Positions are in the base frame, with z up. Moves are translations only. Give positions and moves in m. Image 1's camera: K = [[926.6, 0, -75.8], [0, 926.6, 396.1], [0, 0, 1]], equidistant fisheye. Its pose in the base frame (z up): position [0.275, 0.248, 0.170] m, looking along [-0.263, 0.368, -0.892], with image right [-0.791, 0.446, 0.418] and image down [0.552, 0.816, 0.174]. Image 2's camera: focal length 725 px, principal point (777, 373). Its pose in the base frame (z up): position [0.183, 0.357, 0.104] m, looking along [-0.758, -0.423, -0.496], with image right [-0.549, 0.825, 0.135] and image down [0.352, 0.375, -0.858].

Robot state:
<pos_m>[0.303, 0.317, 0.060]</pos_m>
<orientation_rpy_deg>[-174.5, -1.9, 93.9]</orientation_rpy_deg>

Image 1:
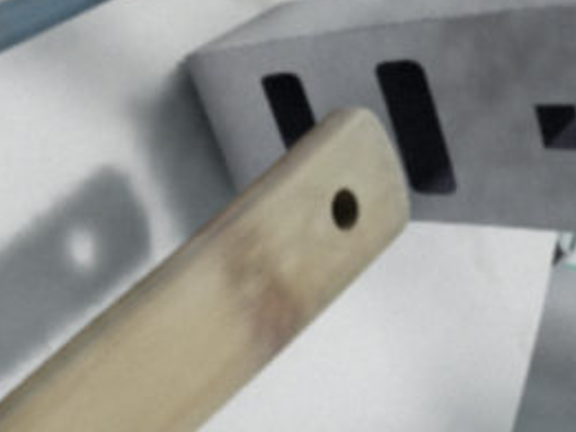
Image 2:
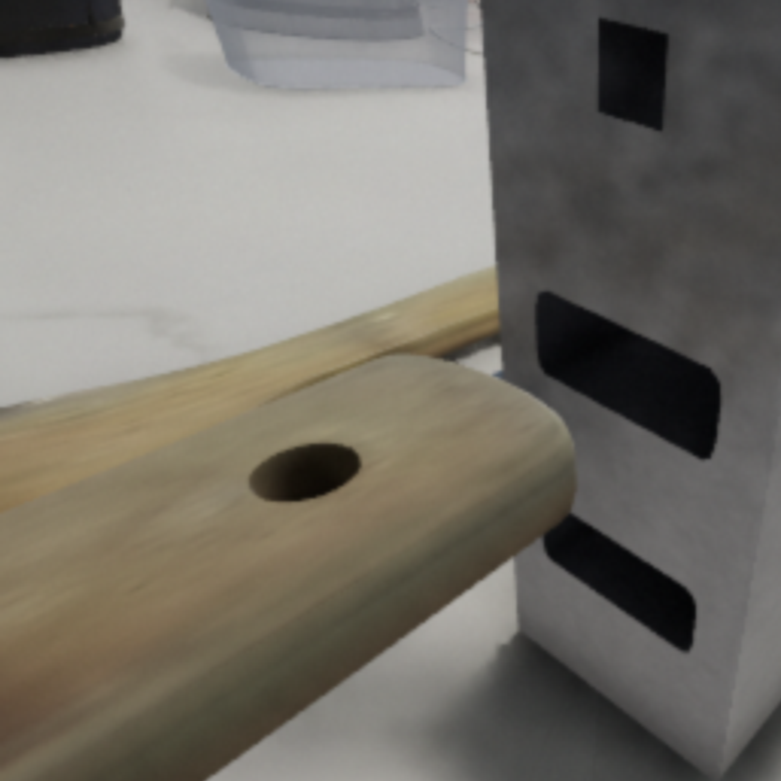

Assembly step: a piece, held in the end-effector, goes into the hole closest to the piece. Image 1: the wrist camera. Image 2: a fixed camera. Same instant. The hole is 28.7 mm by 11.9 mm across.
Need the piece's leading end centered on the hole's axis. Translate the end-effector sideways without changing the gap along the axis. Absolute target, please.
[0.303, 0.318, 0.059]

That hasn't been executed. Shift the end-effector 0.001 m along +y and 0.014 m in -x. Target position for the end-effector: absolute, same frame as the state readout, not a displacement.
[0.289, 0.318, 0.060]
